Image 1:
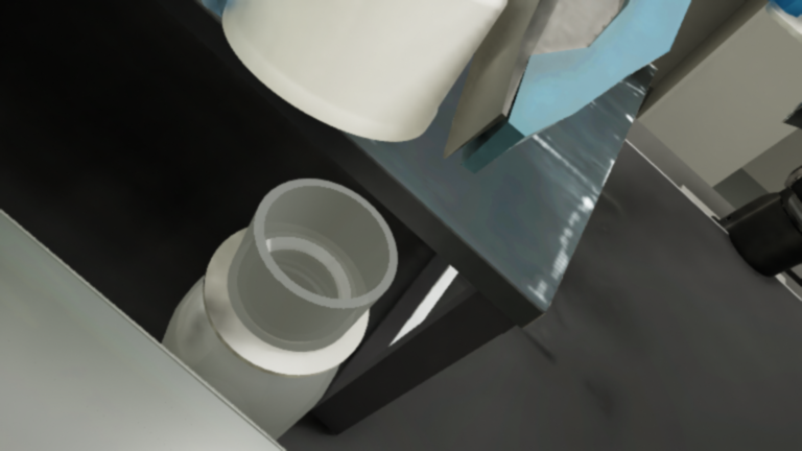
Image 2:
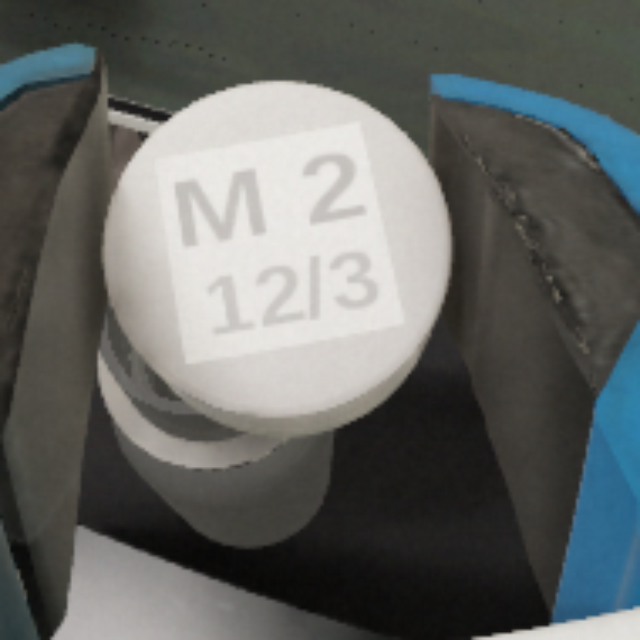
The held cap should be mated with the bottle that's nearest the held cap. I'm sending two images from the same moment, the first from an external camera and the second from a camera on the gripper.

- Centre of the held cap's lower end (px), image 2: (284, 287)
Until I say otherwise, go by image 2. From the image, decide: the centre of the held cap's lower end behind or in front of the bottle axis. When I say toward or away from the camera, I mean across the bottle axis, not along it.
In front
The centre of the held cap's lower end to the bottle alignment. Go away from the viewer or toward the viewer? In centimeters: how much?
Away, 1.1 cm
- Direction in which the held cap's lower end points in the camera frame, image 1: [-0.50, 0.65, 0.57]
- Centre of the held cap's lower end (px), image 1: (335, 64)
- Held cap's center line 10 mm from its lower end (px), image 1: (359, 17)
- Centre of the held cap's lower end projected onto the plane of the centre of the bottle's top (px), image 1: (275, 183)
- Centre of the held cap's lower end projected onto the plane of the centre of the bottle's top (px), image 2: (290, 359)
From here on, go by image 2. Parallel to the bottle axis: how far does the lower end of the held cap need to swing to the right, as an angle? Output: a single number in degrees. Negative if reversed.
-3
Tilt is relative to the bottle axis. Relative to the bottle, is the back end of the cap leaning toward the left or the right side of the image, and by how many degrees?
Toward the left side, 3 degrees
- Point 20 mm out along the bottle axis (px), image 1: (367, 186)
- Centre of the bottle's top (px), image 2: (193, 318)
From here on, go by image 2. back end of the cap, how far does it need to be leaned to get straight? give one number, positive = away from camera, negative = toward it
+9°
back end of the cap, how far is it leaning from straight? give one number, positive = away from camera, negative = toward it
-9°
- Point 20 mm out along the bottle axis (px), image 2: (180, 277)
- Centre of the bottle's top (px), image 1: (330, 239)
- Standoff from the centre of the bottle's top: 3.6 cm
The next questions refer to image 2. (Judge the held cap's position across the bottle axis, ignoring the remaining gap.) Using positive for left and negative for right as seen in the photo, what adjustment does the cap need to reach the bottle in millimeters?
+15 mm
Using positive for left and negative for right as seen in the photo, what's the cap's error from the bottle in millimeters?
-15 mm
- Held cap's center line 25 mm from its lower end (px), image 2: (276, 245)
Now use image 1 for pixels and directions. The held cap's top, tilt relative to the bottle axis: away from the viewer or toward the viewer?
Away
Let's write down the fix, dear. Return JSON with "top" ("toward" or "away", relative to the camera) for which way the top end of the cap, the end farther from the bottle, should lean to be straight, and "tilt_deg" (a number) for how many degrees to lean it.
{"top": "toward", "tilt_deg": 9}
